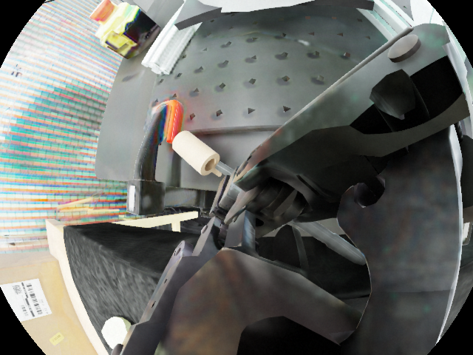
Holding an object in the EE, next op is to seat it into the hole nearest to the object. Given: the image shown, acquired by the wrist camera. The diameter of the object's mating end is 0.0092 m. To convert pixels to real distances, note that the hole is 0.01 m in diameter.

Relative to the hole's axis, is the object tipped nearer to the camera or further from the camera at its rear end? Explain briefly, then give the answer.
If it were straight, the object would be seen about 64° from end-on
It's seen about 76° from end-on
Its rear end leans 76 - 64 = 12° further from the camera, so its leading end points nearer to the camera
Final answer: Further
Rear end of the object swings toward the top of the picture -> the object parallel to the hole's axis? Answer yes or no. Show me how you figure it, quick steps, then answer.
Leading end at [217, 165]
50 mm back along its center line: [280, 206]
If it were straight, that would be at [277, 213]
The difference has a component of 7.6 px toward the top of the picture
At about 1.61 px/mm, that's 7.6 / 1.61 = 4.7 mm
Its rear end leans asin(4.7 / 50) = 5° that way, so its leading end points toward the bottom of the picture
Final answer: No
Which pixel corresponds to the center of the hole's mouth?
[210, 164]
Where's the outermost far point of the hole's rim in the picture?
[213, 167]
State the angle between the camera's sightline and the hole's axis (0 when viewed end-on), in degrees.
62
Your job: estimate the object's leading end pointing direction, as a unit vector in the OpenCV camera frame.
[-0.83, -0.55, 0.12]
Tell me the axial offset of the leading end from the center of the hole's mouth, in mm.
3.1
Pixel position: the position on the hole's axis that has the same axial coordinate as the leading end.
[213, 167]
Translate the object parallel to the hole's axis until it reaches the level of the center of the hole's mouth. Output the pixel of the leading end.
[214, 162]
